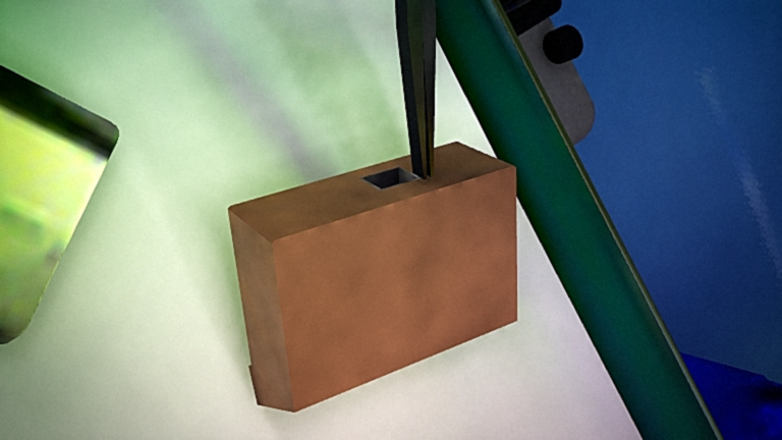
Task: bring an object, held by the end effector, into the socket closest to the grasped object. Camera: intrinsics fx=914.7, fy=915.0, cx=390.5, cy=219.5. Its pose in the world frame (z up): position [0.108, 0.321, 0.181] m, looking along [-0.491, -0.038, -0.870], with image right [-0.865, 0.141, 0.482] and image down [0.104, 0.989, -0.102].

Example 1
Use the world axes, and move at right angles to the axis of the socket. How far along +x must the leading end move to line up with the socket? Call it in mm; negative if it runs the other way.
5
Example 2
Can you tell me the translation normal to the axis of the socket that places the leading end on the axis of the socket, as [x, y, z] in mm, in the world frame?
[5.2, -2.2, -6.7]
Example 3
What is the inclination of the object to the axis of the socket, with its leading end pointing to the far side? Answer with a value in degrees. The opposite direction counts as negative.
3.8
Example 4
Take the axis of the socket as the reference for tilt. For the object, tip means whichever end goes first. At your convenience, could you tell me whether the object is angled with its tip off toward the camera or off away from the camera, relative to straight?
Away
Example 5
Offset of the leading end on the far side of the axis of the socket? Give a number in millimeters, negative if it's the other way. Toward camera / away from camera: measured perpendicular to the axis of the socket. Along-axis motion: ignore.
-3
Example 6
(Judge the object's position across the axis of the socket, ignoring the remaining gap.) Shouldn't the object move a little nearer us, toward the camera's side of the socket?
No
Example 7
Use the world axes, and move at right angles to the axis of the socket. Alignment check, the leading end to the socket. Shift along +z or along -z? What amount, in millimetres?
7 mm -z
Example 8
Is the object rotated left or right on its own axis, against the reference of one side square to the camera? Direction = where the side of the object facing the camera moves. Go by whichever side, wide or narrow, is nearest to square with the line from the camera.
Right
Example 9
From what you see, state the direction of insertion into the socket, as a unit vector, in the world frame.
[-0.17, 0.89, -0.42]
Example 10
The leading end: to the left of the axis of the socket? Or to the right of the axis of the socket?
Right
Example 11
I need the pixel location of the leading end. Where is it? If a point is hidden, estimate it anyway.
(423, 174)
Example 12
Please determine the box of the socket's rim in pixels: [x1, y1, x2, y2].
[362, 167, 418, 189]
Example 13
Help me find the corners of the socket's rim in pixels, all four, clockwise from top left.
(362, 178), (398, 167), (418, 178), (381, 189)
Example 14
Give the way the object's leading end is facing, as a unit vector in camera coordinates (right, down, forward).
[0.06, 0.88, 0.47]
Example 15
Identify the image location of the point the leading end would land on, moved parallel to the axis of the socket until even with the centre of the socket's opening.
(423, 181)
